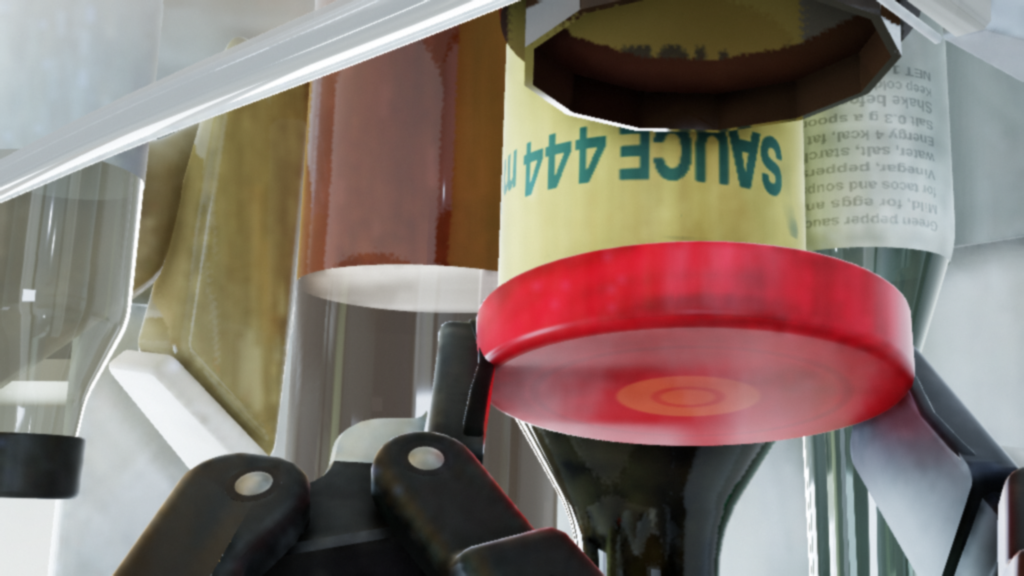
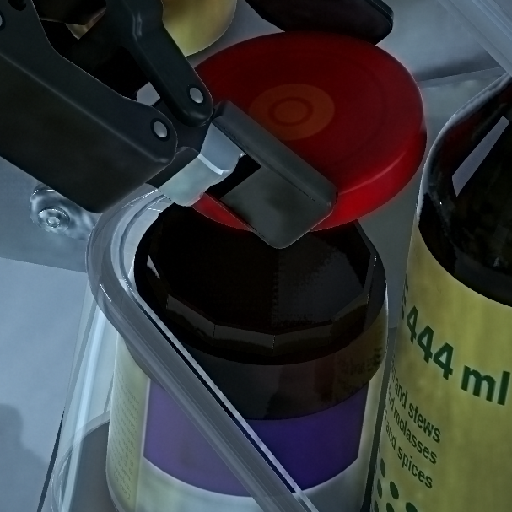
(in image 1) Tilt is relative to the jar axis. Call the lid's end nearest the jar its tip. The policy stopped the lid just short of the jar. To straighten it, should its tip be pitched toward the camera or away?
Its tip should be pitched toward the camera.
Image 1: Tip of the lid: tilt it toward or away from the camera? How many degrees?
Toward, 12°
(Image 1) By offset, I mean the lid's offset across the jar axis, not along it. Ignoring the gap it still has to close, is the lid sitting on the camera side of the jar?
No
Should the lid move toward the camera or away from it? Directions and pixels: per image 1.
toward
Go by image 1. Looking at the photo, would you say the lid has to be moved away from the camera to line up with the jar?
No
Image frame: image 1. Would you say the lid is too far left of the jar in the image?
Yes
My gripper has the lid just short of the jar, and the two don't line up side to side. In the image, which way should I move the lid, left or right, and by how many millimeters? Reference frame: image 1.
Right, 3 mm
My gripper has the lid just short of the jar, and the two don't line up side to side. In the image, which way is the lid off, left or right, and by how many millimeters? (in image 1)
Left, 3 mm
